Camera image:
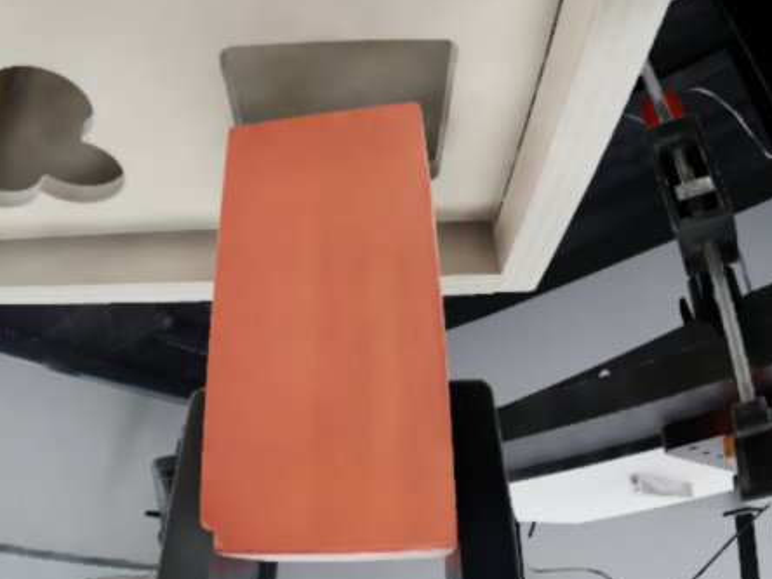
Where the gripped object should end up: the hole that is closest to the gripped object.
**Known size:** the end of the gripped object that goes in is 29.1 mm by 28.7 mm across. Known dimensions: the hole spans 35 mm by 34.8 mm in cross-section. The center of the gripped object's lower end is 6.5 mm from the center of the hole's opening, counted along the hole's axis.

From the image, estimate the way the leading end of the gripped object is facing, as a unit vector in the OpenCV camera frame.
[-0.01, -0.89, 0.45]

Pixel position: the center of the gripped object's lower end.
[339, 167]

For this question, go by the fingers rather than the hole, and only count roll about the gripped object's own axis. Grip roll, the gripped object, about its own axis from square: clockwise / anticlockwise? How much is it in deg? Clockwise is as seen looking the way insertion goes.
anticlockwise, 7°

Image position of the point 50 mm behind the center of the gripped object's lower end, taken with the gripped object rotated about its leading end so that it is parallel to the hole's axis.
[343, 481]

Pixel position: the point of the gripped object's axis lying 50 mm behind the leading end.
[346, 482]

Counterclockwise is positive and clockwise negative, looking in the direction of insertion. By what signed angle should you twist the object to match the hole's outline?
-9°

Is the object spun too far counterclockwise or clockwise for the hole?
Counterclockwise

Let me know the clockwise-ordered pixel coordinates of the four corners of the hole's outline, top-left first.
[217, 48], [459, 40], [437, 180], [250, 185]

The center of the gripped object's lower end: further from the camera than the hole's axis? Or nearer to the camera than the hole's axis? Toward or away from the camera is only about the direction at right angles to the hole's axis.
further

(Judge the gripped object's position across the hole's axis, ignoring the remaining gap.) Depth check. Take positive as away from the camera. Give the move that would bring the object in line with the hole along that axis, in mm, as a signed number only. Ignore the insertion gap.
-4

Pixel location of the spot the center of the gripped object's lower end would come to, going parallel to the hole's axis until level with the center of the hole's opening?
[338, 136]

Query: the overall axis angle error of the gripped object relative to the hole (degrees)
1°
